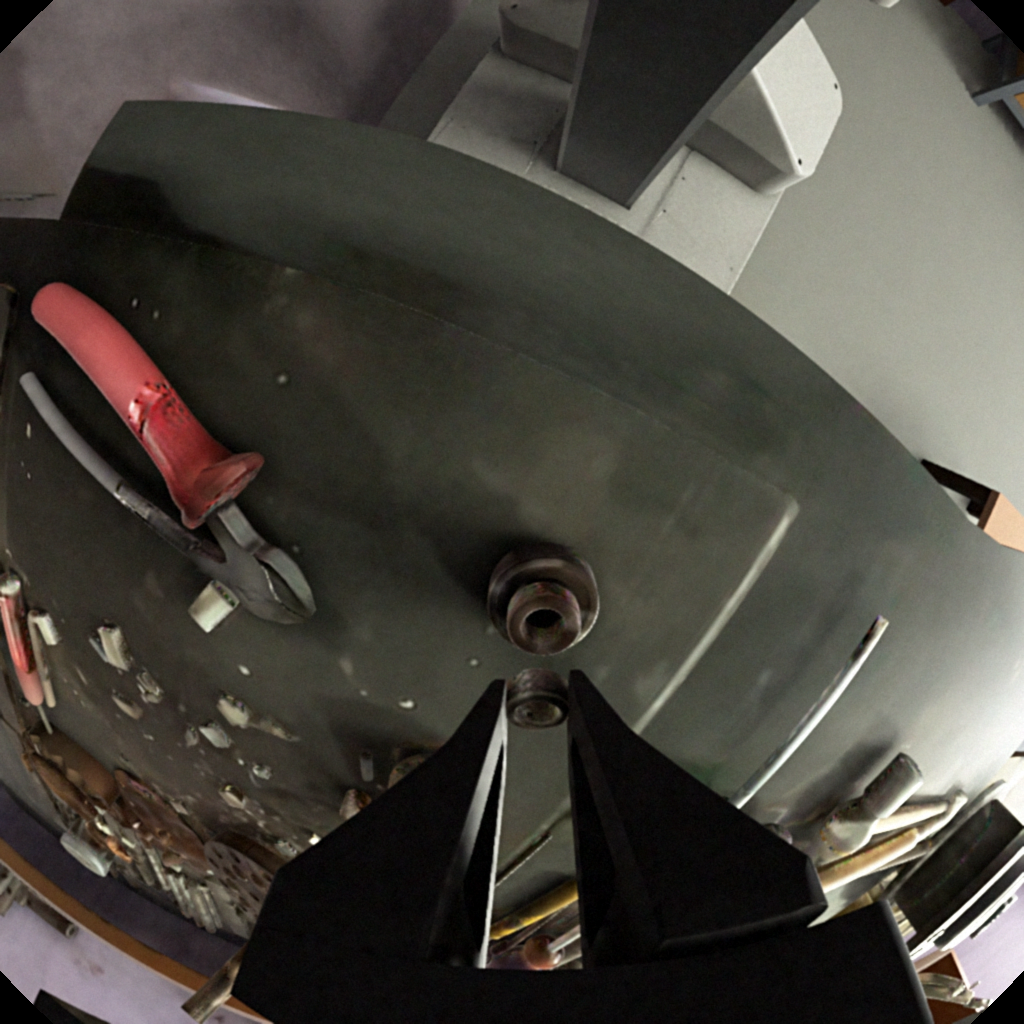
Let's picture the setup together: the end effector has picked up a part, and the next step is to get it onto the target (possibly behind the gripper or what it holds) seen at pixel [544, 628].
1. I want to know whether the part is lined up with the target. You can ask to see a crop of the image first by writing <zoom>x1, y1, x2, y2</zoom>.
<zoom>460, 560, 640, 740</zoom>
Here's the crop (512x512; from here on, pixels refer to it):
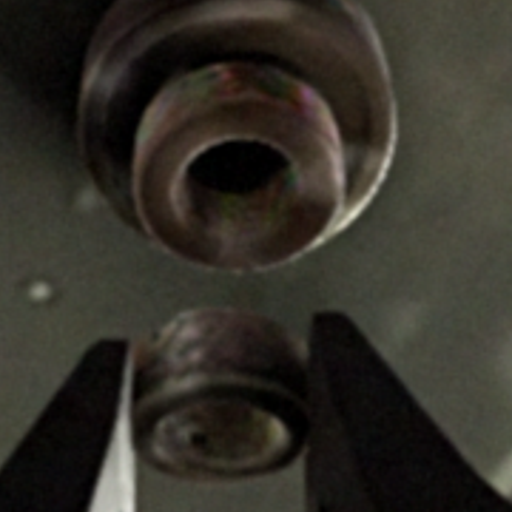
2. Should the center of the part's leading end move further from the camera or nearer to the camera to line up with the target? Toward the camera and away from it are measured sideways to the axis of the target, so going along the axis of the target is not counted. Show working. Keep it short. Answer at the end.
Leading end at (219, 358), target at (240, 193)
Gap along the axis ≈ 9.4 mm
Pushed straight on, it lands at (217, 293)
Its miss has a component of 98.2 px further from the camera
Scale that way ≈ 8.69 px/mm
Offset = 98.2 / 8.69 = 11.3 mm
Answer: Nearer
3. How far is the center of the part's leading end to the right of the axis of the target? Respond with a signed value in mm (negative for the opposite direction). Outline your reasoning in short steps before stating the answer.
Leading end at (219, 358), target at (240, 193)
Gap along the axis ≈ 9.4 mm
Pushed straight on, it lands at (217, 293)
Its miss has a component of 27.0 px to the left
Scale that way ≈ 10.97 px/mm
Offset = 27.0 / 10.97 = 2.5 mm
Answer: -2.5
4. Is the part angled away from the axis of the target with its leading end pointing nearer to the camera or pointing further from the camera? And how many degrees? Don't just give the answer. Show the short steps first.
Leading end at (219, 358)
10 mm back along its center line: (219, 451)
If it were straight, that would be at (221, 436)
The difference has a component of 16.6 px further from the camera
At about 8.33 px/mm, that's 16.6 / 8.33 = 2.0 mm
Its tail end leans asin(2.0 / 10) = 12° that way, so its leading end points nearer to the camera
Answer: 12° nearer
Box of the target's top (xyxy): [133, 104, 346, 276]
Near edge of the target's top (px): (236, 102)
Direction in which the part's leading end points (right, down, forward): [0.04, -0.53, 0.85]
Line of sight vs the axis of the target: 34°
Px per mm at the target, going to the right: 11.2
